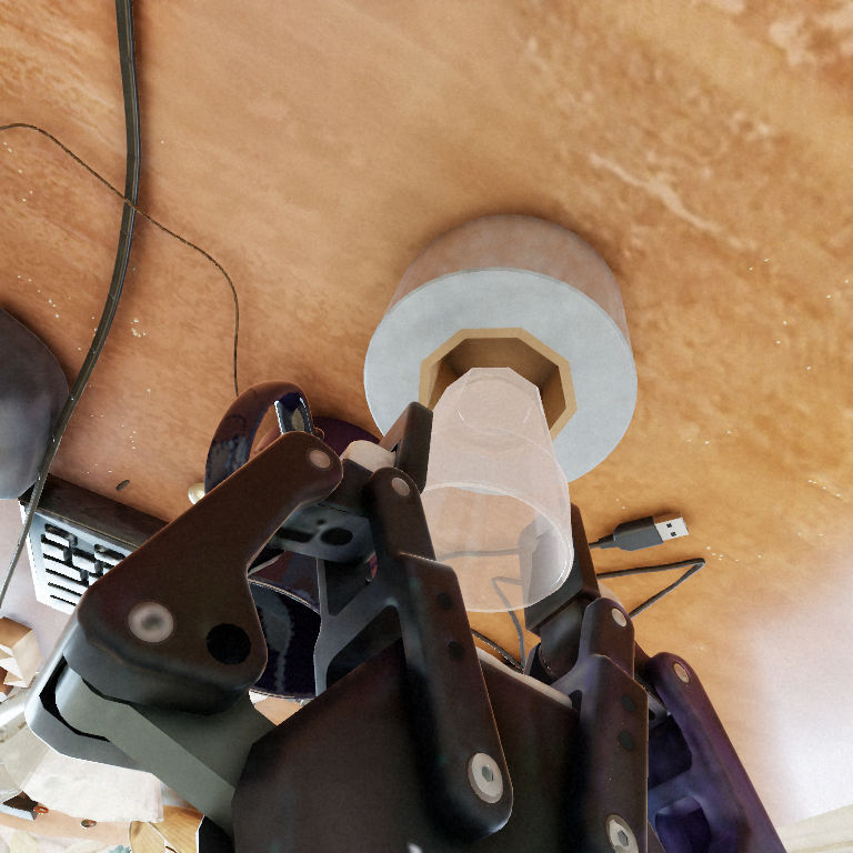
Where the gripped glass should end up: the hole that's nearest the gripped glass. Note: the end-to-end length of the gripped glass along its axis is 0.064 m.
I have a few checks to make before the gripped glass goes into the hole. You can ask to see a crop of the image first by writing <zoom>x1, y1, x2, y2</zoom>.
<zoom>260, 300, 650, 690</zoom>
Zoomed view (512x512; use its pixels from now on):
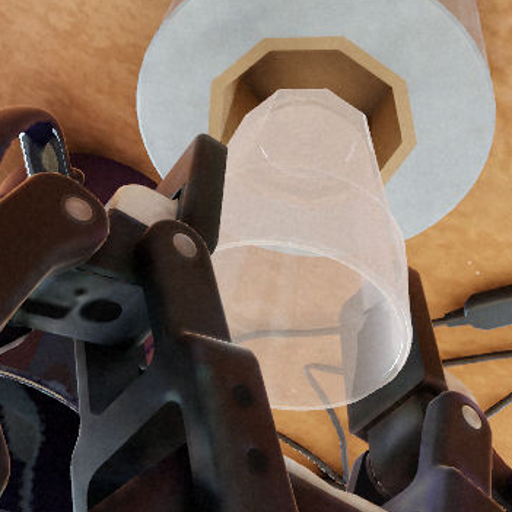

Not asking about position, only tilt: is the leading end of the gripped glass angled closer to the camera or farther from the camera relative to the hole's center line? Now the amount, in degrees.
1.5 deg closer

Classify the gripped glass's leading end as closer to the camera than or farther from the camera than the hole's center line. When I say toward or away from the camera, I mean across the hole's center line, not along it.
Farther

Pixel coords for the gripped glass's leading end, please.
[306, 139]

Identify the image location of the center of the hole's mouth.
[308, 128]

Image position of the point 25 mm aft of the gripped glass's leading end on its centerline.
[297, 203]

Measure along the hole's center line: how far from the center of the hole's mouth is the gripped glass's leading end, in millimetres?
3 mm

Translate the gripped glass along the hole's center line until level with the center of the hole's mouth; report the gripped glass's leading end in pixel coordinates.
[307, 134]

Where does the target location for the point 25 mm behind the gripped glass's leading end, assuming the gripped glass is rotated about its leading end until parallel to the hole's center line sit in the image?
[297, 201]
